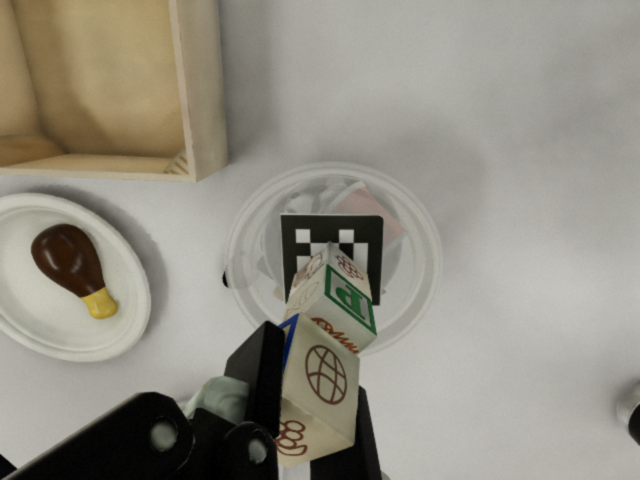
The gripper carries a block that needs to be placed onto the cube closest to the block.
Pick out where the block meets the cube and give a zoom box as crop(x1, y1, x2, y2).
crop(200, 220, 460, 480)
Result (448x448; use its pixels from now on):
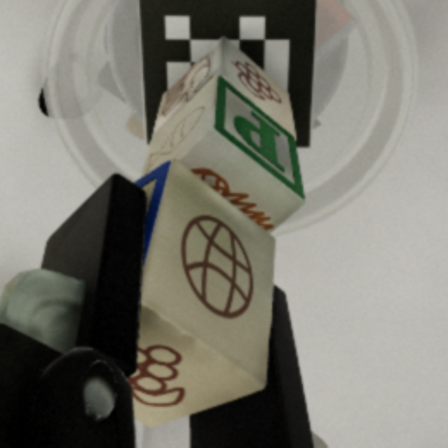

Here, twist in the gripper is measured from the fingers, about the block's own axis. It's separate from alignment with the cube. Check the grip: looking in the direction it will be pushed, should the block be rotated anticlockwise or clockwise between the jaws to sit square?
It should be rotated anticlockwise between the jaws.

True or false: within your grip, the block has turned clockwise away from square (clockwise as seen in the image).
True

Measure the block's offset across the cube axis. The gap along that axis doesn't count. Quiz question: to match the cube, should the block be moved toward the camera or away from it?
Away from it

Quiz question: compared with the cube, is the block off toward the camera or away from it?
Toward it

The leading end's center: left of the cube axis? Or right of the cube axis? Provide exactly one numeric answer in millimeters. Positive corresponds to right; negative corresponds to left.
-9

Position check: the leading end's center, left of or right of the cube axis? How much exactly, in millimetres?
Left, 9 mm

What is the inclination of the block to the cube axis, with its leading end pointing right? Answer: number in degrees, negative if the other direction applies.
4

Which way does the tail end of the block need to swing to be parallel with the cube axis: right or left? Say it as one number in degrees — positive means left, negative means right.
-4

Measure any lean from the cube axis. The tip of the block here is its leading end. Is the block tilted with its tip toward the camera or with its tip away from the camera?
It's tilted 14° with its tip toward the camera.

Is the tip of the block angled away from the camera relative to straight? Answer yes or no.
no

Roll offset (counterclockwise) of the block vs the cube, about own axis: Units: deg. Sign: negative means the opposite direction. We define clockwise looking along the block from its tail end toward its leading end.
-5

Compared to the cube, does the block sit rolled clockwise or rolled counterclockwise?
Clockwise
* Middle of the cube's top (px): [218, 205]
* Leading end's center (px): [176, 227]
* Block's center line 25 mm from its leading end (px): [150, 346]
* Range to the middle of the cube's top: 14.8 cm
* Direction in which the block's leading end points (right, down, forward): [0.14, -0.56, 0.82]
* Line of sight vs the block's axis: 53 deg

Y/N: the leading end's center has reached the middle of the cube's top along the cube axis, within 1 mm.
No
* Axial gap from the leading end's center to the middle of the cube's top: 17 mm
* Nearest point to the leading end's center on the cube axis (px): [216, 255]
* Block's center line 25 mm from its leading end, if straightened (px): [162, 325]
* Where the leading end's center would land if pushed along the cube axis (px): [183, 179]
